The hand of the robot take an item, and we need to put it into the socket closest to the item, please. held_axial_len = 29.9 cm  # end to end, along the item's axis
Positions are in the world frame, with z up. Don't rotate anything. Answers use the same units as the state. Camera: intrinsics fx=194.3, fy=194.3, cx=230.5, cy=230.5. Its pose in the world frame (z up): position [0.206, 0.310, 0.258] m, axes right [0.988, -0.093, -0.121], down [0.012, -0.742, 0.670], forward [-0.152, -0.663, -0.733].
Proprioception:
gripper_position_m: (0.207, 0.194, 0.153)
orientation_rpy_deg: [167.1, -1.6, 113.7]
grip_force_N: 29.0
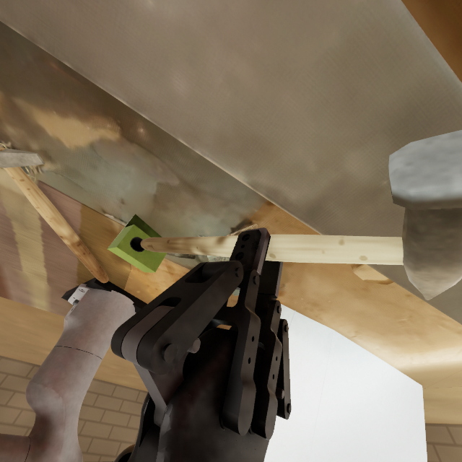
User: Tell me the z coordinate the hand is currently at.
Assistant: 0.153
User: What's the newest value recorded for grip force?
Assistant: 29.0 N
